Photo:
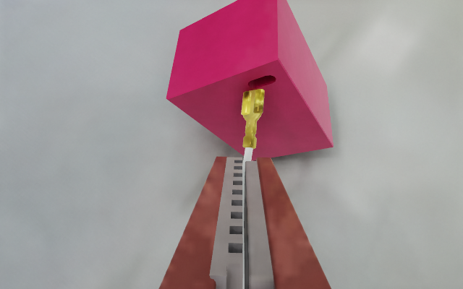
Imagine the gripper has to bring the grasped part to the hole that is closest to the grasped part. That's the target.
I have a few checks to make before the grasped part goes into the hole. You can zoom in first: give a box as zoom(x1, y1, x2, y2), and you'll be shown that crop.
zoom(180, 40, 320, 180)
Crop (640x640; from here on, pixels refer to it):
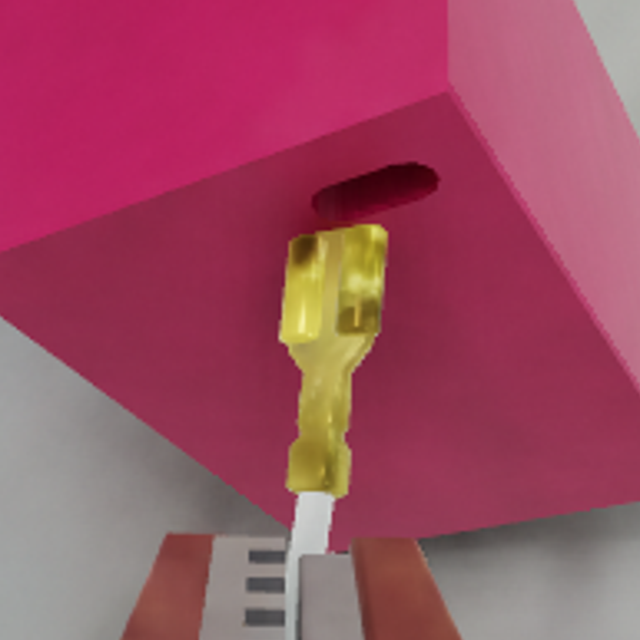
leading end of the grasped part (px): x=337, y=228
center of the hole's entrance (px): x=374, y=192
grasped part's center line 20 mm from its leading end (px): x=324, y=519
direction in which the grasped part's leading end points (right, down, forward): [0.06, -0.97, 0.24]
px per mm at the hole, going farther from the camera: 9.9
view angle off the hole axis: 51.2°
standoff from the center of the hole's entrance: 0.4 mm
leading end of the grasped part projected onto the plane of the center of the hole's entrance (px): x=337, y=224
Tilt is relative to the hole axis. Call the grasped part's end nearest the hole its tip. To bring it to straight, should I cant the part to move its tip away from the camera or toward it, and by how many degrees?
Tip away from the camera, 11.9°
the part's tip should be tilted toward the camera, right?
no
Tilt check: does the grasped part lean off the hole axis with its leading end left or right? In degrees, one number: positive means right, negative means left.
+0.7
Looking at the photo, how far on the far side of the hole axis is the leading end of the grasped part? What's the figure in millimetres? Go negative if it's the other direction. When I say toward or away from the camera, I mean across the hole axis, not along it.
+3.3
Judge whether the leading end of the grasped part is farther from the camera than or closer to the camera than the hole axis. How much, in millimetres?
farther, 3.3 mm
